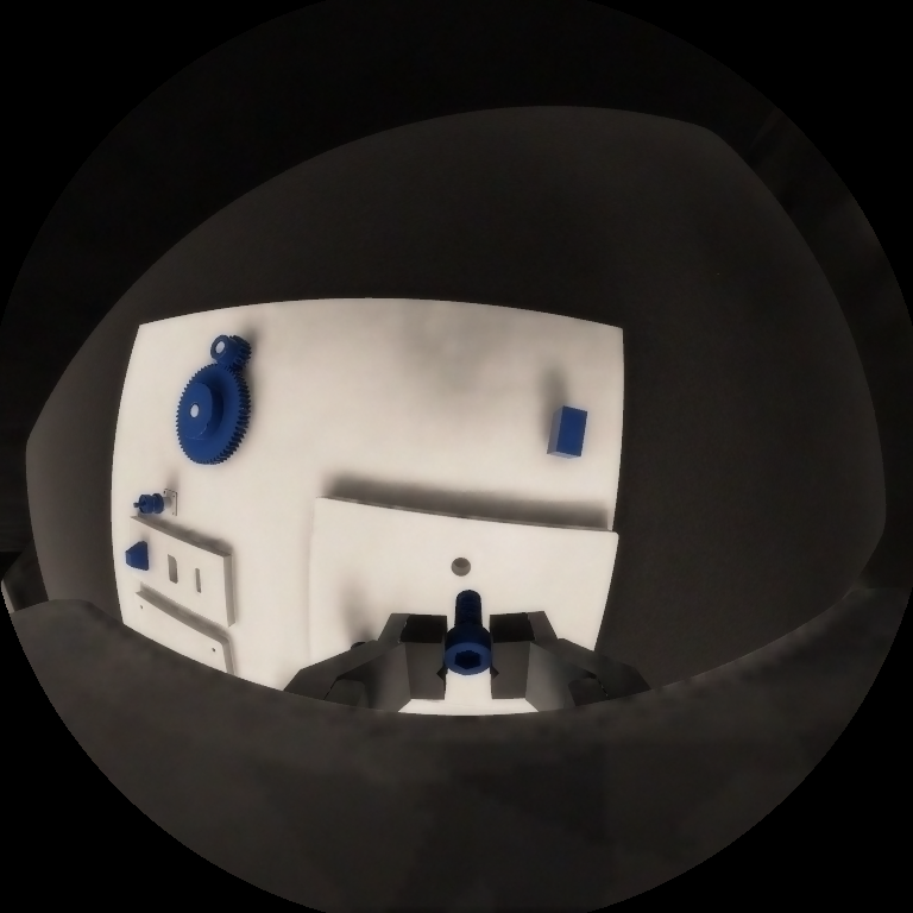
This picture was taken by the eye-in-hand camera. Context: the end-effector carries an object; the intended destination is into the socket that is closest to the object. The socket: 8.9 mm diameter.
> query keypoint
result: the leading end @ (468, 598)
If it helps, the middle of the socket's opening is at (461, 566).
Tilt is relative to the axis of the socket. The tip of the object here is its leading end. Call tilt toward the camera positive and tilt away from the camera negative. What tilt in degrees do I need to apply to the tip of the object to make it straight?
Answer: -13°
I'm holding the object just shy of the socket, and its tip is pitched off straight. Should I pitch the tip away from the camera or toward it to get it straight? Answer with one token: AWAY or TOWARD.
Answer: AWAY
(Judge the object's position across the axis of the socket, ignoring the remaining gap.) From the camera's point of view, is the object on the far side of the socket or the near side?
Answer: The near side
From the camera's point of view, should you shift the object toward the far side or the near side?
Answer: The far side
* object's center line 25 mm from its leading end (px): (468, 651)
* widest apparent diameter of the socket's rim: 20 px
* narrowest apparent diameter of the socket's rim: 18 px
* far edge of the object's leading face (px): (467, 608)
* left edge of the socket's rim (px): (451, 566)
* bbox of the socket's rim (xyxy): [451, 557, 470, 575]
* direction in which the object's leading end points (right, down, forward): [0.03, -0.17, 0.99]
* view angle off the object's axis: 35 degrees
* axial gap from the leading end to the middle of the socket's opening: 0.0471 m
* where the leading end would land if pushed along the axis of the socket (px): (468, 561)
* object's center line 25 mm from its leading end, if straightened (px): (468, 634)
